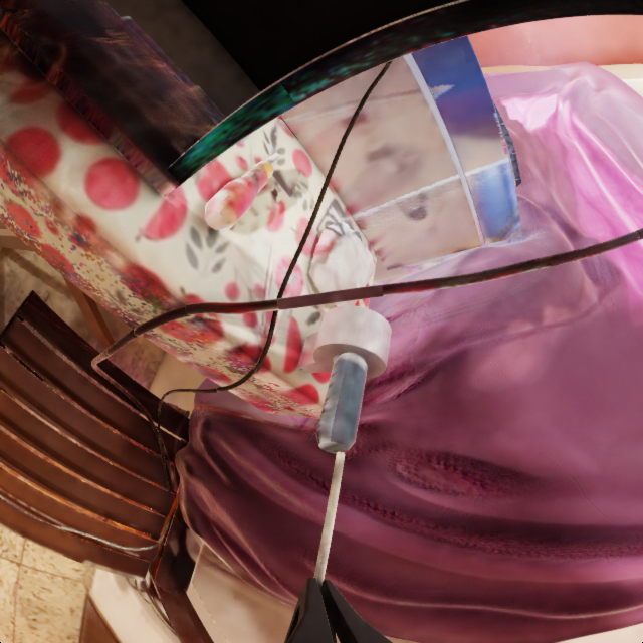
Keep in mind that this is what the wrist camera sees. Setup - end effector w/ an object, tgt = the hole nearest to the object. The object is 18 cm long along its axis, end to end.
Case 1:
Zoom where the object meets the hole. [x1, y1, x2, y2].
[270, 300, 460, 490]
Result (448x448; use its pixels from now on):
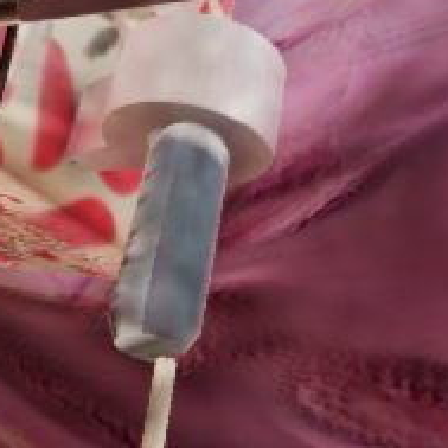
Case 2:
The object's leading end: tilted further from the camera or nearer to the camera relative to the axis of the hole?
Further
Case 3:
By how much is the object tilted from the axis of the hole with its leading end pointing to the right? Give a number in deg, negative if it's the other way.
-2
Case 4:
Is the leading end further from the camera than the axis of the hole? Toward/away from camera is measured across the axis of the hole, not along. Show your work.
Leading end at (192, 141), hole at (185, 147)
Gap along the axis ≈ 2.9 mm
Pushed straight in, it lands at (194, 132)
Its miss has a component of 17.0 px nearer to the camera
Scale that way ≈ 1.59 px/mm
Offset = 17.0 / 1.59 = 10.7 mm
Final answer: No
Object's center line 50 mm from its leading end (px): (163, 300)
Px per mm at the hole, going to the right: 3.4
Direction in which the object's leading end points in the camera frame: [0.19, -0.68, 0.71]
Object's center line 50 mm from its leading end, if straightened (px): (152, 312)
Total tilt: 12 degrees
